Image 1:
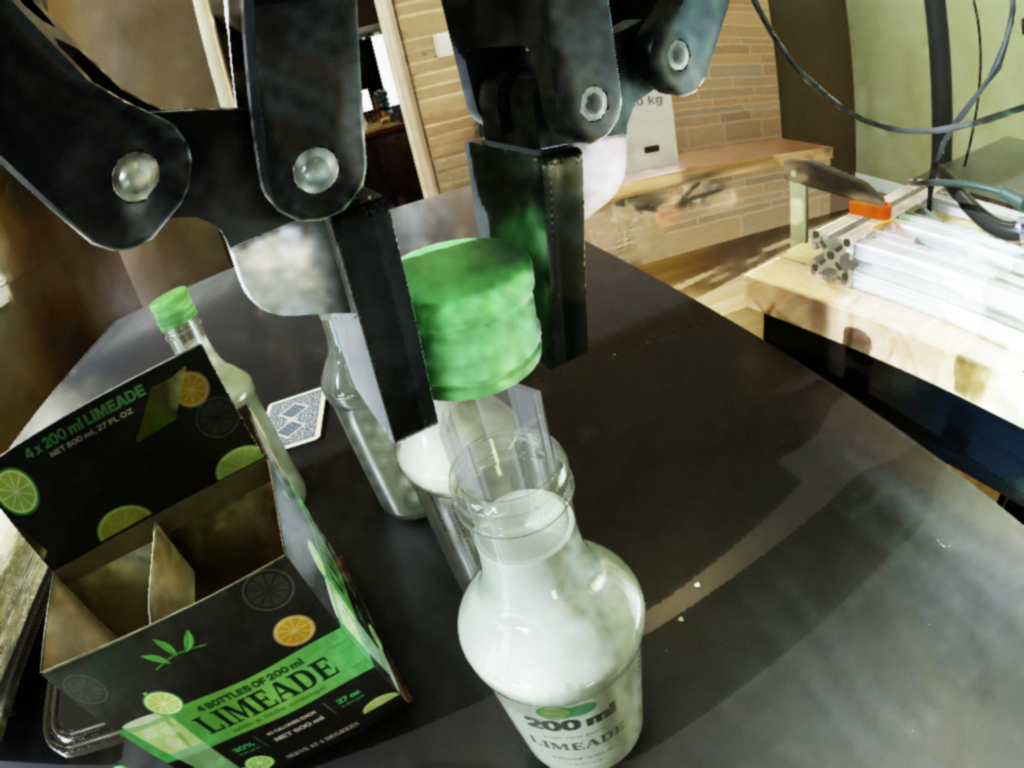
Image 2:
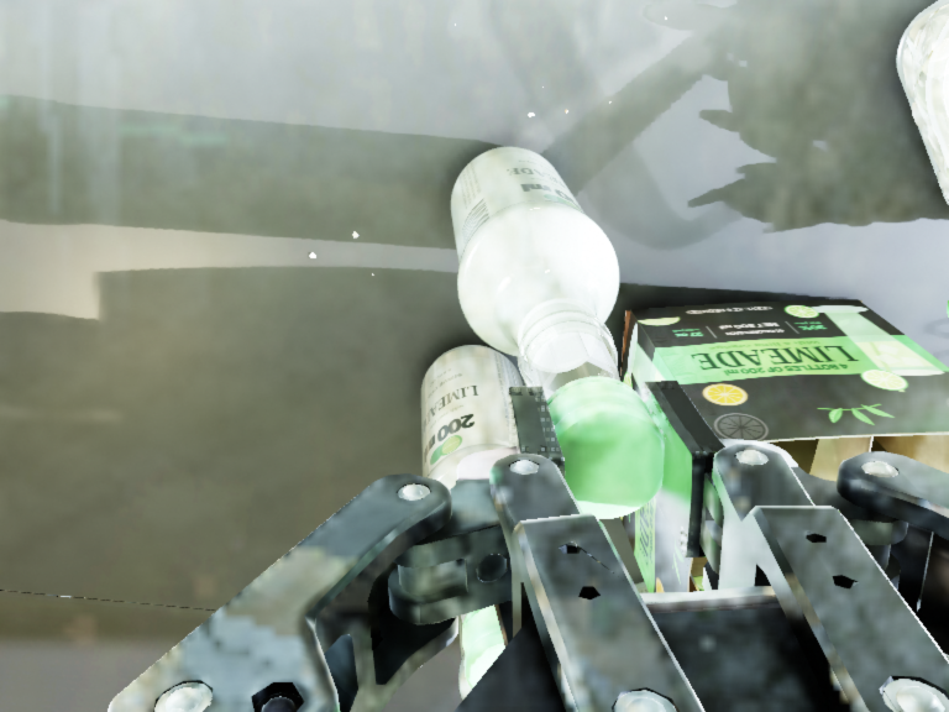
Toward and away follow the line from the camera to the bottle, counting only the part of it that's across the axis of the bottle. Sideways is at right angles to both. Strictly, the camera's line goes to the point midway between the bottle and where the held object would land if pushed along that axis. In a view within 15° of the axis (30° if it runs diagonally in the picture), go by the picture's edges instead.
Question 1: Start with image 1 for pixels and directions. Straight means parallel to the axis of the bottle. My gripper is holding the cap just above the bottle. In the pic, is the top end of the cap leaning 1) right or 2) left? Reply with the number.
1
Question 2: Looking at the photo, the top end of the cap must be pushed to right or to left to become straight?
left
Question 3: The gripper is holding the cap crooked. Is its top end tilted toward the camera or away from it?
toward
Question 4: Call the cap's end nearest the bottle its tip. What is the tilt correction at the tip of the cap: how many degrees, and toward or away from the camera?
4.2° toward the camera
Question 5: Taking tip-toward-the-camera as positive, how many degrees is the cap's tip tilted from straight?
-4.2 degrees
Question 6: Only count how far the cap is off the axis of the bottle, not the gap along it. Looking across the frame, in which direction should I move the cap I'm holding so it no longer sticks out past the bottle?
To the right.
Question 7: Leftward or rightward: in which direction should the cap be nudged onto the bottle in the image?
Rightward
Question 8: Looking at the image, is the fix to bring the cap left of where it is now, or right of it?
The fix is to bring it right.
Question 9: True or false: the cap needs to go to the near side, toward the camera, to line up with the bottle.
True
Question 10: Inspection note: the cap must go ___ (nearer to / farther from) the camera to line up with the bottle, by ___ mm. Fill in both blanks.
Nearer to, 1.6 mm
